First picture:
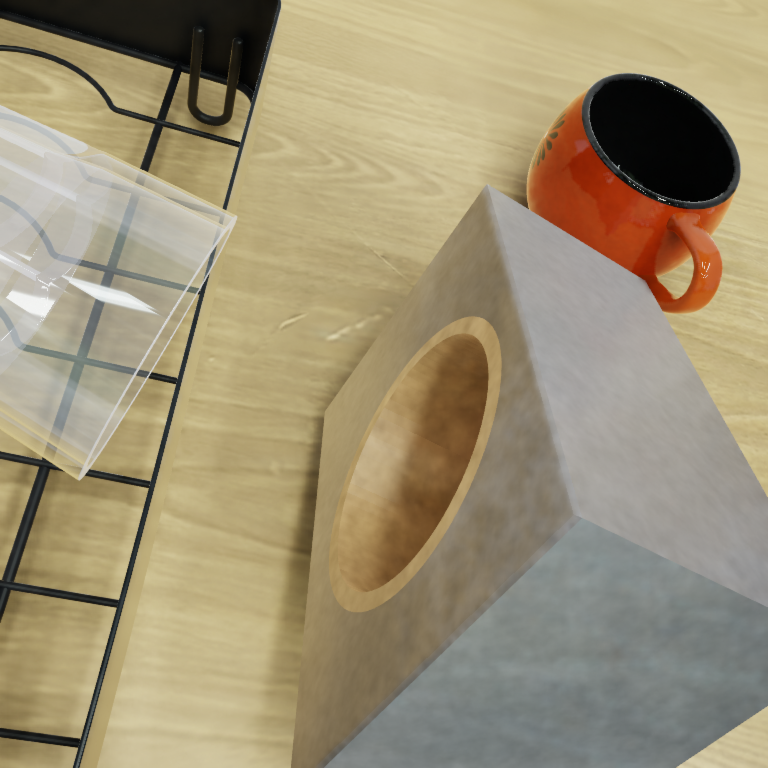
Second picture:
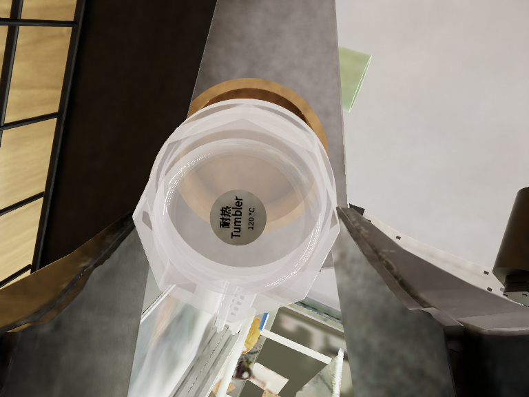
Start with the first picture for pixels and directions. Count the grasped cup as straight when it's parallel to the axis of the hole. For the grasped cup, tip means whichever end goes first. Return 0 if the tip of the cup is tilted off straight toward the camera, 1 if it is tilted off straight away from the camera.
0
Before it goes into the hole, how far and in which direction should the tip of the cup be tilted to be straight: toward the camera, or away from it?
5° away from the camera
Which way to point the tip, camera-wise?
Away from the camera.
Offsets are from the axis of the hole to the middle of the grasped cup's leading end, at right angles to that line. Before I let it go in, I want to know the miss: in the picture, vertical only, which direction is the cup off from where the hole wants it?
Down
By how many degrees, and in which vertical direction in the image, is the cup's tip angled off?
5° down
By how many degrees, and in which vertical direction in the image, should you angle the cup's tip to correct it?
5° up
